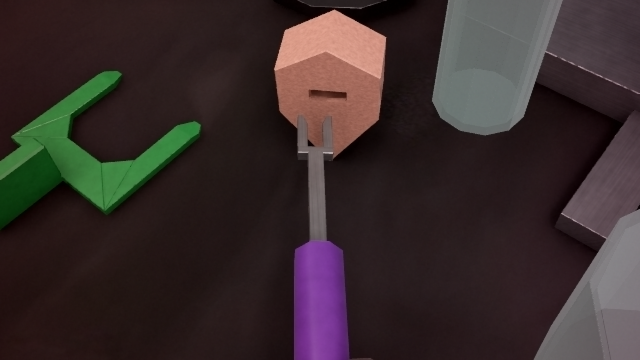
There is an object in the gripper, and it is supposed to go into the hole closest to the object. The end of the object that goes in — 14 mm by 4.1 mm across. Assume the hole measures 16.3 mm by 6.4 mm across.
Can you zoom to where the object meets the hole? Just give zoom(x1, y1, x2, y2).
zoom(250, 80, 410, 240)
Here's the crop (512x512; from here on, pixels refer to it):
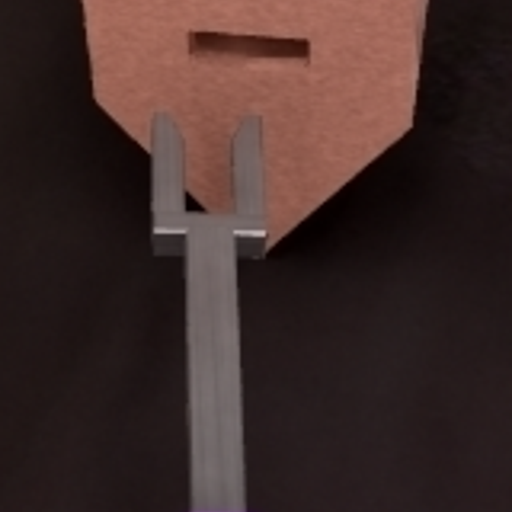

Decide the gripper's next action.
Swing the object's tail end 9.0° left and 7.6° to the far side, pivoting on its leading end. Twist it 5.5° counterclockwise, as seen from its tail end. Move the object 3.6 mm right and 2.2 mm to the near side. Then guide it straight in.

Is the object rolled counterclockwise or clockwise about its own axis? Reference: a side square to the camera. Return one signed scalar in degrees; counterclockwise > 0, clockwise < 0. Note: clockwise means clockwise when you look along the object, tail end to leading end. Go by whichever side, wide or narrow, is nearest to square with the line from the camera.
-4.6
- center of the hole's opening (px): (248, 52)
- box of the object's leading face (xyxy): [151, 109, 261, 137]
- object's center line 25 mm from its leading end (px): (210, 261)
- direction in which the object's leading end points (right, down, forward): [-0.03, -0.73, 0.68]
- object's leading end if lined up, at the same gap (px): (235, 118)
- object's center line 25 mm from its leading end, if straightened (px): (174, 274)
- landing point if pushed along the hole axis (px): (219, 57)
